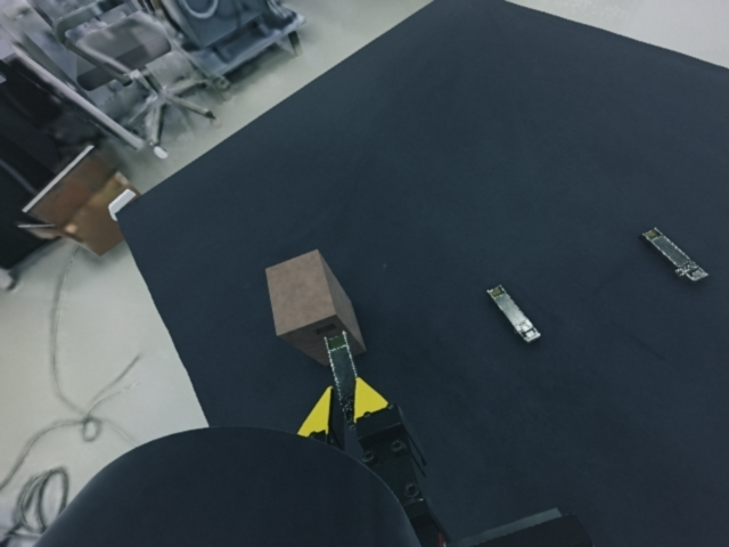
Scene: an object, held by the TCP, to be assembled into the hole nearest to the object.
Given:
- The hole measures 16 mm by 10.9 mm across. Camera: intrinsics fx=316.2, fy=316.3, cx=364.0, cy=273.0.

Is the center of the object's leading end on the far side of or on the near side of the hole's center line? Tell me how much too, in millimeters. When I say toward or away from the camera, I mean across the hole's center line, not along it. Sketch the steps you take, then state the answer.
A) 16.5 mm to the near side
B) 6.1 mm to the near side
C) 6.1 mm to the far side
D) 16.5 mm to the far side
Leading end at (335, 335), hole at (325, 329)
Gap along the axis ≈ 12.9 mm
Pushed straight in, it lands at (331, 318)
Its miss has a component of 9.1 px to the near side
Scale that way ≈ 0.55 px/mm
Offset = 9.1 / 0.55 = 16.5 mm
=> A

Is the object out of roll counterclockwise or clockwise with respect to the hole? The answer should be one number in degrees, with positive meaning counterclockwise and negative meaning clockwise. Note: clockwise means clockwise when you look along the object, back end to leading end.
-1

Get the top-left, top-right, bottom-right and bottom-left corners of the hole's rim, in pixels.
(312, 330), (333, 323), (337, 327), (317, 335)

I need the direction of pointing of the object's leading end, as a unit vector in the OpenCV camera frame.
[-0.29, -0.80, 0.53]

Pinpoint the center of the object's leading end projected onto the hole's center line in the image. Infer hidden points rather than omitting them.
(329, 345)

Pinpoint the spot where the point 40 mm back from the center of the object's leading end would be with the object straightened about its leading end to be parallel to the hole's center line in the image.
(352, 396)
